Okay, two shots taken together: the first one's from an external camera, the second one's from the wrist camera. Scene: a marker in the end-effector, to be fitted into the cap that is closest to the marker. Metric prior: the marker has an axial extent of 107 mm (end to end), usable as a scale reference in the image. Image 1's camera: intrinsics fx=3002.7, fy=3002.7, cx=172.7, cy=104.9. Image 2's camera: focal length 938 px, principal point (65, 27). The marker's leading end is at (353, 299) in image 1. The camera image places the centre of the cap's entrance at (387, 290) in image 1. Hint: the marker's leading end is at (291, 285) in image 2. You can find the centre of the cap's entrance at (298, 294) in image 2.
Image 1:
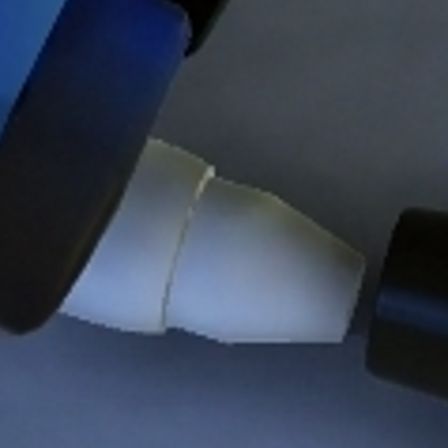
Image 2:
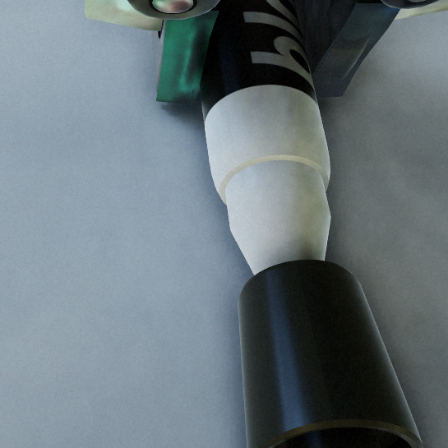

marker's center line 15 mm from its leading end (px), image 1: (199, 253)
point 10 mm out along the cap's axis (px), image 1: (282, 265)
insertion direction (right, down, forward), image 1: [0.96, 0.21, -0.20]
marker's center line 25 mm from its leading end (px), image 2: (264, 140)
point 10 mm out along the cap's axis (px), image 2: (284, 233)
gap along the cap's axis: 3 mm
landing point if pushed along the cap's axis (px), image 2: (295, 304)
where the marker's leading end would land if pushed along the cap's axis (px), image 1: (386, 307)

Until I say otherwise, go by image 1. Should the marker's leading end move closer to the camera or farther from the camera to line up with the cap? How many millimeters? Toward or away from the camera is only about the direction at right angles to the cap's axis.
2 mm closer

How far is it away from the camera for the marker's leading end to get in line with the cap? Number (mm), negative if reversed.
-2

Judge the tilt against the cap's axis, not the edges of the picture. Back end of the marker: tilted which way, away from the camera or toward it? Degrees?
Toward the camera, 3°

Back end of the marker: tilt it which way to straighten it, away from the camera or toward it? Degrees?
Away from the camera, 3°

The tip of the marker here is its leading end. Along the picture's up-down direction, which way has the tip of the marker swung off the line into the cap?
Downward

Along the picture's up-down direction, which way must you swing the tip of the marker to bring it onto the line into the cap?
Upward

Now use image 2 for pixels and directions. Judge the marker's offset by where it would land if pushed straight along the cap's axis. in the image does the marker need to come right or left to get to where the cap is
right

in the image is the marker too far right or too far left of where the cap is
too far left

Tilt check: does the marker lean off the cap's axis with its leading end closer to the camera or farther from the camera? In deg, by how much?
4° farther

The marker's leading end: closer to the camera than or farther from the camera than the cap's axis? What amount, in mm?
2 mm farther

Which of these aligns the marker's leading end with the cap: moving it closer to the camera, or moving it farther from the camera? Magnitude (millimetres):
2 mm closer
